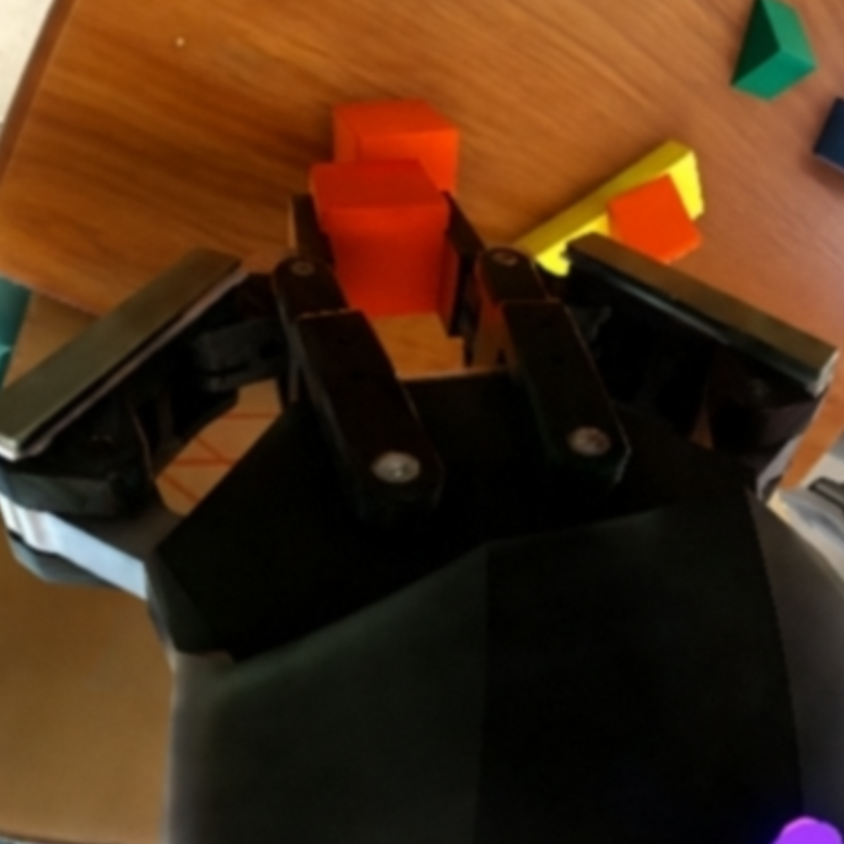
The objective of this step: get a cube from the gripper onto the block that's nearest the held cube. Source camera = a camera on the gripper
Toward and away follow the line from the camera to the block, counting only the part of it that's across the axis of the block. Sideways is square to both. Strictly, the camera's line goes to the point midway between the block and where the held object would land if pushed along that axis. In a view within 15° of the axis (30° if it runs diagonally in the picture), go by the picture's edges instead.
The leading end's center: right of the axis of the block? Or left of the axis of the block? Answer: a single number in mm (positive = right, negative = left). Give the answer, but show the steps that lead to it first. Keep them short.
Leading end at (364, 210), block at (408, 184)
Gap along the axis ≈ 3.0 mm
Pushed straight on, it lands at (361, 205)
Its miss has a component of 50.7 px left
Scale that way ≈ 3.67 px/mm
Offset = 50.7 / 3.67 = 13.8 mm
So: -13.8
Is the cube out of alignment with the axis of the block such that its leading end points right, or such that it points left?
Right
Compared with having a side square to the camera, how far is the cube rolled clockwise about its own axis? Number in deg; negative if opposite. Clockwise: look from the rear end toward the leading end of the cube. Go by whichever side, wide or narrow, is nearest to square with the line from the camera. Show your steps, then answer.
Across its leading end, its midline runs from (309, 213) to (417, 207)
Square to the camera, that would run from (313, 229) to (415, 191)
So it's rolled about 19° clockwise
So: 19
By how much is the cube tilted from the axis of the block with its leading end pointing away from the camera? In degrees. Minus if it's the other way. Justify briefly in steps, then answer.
If it were straight, the cube would be seen about 31° from end-on
It's seen about 26° from end-on
Its rear end leans 31 - 26 = 5° closer to the camera, so its leading end points farther from the camera
So: 5
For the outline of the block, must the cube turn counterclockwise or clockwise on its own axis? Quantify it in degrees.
0°
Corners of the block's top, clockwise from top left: (358, 138), (459, 128), (453, 226), (357, 239)
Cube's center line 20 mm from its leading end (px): (376, 245)
